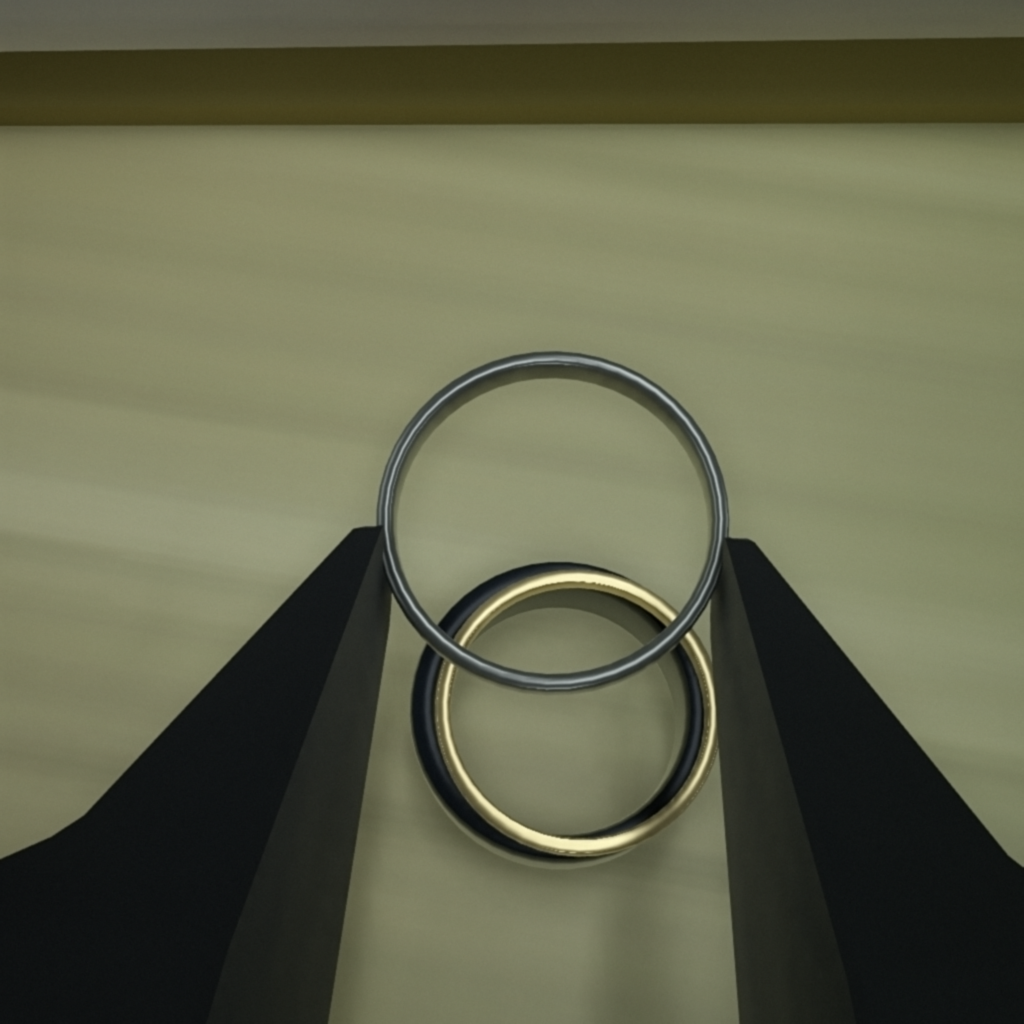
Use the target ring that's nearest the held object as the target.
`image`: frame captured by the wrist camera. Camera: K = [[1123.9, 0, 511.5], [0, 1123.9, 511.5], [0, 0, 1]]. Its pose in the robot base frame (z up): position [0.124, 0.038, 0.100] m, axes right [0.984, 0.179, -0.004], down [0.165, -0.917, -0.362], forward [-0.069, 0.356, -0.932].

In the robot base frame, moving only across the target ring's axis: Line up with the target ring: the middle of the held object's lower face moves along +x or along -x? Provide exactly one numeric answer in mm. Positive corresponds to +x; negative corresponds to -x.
4
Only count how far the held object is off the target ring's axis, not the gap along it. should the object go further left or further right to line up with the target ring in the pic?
further right
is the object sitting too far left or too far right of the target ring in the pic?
too far left
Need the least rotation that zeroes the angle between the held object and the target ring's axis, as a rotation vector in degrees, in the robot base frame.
[-6, 0, 0]
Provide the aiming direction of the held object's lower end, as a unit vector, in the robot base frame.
[0.01, 0.10, -1.00]
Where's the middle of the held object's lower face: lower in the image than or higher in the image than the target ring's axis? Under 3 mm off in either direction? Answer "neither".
Higher
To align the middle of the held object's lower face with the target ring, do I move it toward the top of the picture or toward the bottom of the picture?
Down
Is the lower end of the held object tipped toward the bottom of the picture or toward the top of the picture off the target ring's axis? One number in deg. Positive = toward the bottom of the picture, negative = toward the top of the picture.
-6
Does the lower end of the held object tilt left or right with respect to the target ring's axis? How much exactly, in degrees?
1 deg right
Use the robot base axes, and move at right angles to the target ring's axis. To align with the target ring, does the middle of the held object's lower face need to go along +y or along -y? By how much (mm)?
7 mm -y
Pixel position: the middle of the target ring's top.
(578, 704)
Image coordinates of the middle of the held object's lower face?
(551, 523)
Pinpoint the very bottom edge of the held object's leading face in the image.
(553, 696)
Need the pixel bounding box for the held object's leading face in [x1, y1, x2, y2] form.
[380, 364, 724, 696]
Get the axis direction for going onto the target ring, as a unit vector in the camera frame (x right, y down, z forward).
[0.00, 0.36, 0.93]
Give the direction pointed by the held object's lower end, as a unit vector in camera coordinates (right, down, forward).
[0.03, 0.27, 0.96]
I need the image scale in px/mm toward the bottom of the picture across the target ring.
13.4
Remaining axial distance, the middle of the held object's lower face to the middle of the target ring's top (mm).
Hard to tell when looking along the axis: probably 11 to 22 mm. A side view would help.
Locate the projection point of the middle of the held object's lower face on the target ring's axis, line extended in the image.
(595, 640)
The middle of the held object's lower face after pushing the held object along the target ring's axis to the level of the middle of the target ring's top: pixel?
(544, 609)
